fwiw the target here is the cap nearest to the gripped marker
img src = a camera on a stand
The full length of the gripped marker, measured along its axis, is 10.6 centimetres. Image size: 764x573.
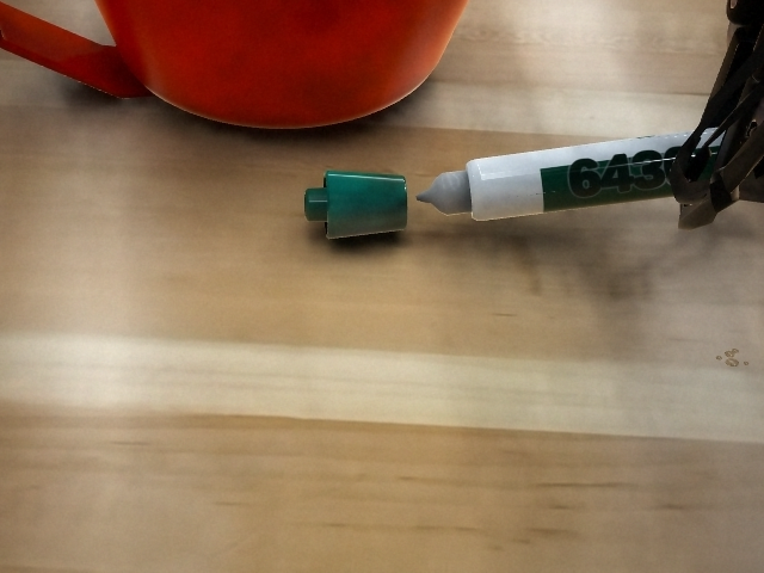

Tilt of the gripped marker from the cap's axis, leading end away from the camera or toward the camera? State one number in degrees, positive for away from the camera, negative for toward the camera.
6
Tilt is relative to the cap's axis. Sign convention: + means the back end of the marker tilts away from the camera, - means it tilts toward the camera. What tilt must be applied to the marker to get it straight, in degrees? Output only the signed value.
+6
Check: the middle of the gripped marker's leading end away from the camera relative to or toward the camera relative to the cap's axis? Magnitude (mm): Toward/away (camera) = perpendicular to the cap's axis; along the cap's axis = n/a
Unclear from this view: probably between 13 mm toward and 0 mm. A closer look or another angle would help.
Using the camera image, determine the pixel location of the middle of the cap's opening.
(404, 202)
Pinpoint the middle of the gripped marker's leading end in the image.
(416, 198)
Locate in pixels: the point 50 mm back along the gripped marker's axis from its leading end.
(593, 175)
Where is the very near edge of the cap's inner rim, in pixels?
(407, 202)
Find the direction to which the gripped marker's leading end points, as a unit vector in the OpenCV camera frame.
[-0.99, 0.13, 0.01]
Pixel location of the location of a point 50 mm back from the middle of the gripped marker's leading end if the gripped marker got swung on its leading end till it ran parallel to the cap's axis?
(591, 193)
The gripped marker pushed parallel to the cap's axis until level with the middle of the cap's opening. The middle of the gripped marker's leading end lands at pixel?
(404, 198)
